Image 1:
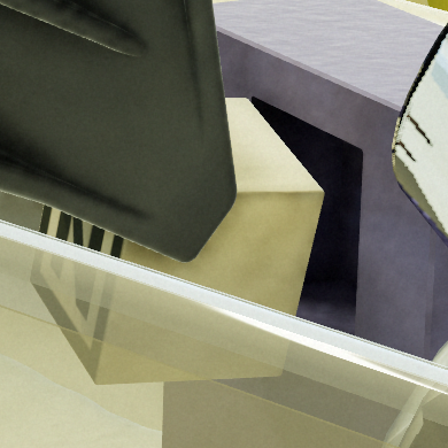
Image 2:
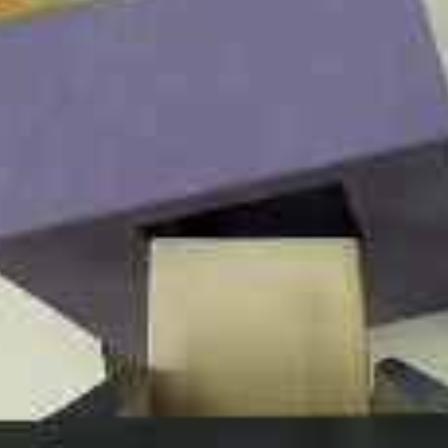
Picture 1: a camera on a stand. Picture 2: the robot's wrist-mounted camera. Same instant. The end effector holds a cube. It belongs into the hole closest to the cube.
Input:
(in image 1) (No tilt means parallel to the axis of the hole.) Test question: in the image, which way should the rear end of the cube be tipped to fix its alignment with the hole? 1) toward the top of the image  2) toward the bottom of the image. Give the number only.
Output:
2

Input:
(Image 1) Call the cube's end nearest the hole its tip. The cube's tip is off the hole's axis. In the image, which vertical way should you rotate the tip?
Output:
Up

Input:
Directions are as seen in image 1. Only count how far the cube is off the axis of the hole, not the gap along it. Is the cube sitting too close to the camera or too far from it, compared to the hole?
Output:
Too far

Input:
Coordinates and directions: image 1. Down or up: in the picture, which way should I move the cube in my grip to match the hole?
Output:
up

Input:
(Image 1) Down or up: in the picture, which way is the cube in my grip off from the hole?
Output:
down

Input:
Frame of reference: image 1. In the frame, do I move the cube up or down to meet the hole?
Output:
up

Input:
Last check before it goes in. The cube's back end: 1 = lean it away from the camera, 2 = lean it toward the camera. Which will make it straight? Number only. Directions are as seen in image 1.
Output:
2

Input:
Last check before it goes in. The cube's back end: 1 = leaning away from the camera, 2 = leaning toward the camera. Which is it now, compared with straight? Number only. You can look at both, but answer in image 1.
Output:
1

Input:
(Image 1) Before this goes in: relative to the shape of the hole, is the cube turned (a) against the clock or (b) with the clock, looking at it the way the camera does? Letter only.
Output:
b
